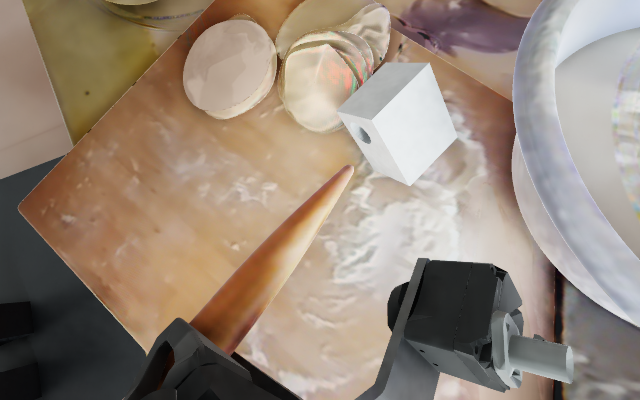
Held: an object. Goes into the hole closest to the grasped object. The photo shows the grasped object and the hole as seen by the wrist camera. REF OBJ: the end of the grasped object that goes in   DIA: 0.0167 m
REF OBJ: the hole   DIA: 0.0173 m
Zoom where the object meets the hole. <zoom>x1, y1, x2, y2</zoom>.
<zoom>290, 90, 460, 260</zoom>
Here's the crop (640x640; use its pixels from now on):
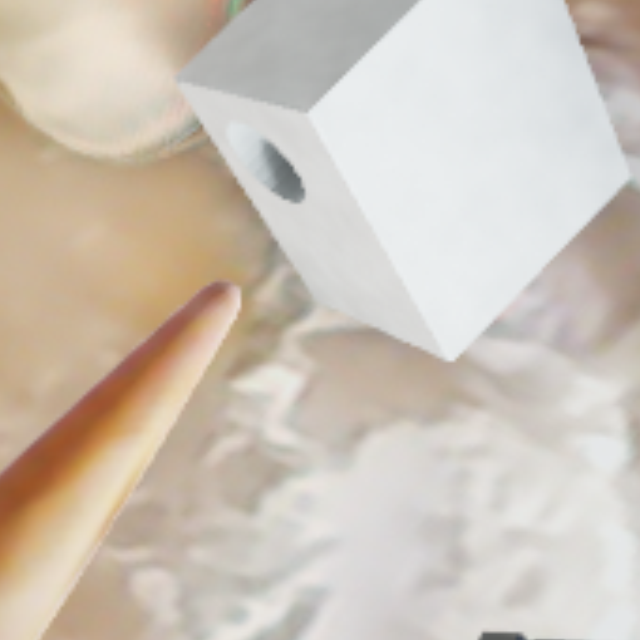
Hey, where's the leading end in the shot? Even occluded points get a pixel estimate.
[231, 287]
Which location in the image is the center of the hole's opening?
[265, 163]
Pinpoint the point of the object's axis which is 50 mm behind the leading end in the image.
[33, 528]
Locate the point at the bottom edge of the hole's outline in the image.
[303, 201]
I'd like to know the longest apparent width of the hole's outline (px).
106 px
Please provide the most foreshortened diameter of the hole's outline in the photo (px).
36 px
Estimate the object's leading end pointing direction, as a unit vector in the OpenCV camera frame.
[0.61, -0.74, 0.28]
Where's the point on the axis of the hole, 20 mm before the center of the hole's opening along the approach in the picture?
[180, 247]
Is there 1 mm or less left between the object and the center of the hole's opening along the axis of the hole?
No
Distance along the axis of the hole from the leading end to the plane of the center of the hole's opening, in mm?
20 mm
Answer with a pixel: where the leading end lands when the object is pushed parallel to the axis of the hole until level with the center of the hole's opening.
[315, 202]
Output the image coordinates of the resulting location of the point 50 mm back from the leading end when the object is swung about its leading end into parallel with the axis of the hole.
[7, 510]
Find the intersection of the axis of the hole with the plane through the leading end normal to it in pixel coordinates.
[182, 245]
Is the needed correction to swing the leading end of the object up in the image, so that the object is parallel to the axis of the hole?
No
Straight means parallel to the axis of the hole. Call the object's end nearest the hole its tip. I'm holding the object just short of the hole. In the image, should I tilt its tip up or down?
Down
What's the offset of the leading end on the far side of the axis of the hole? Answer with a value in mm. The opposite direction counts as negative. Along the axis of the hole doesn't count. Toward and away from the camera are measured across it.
-4
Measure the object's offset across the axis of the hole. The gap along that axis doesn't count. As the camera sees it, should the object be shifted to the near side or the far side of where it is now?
the far side
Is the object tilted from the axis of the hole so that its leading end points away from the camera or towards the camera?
Away
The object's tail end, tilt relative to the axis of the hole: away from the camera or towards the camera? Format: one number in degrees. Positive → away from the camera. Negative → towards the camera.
-10
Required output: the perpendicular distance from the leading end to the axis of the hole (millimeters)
11 mm
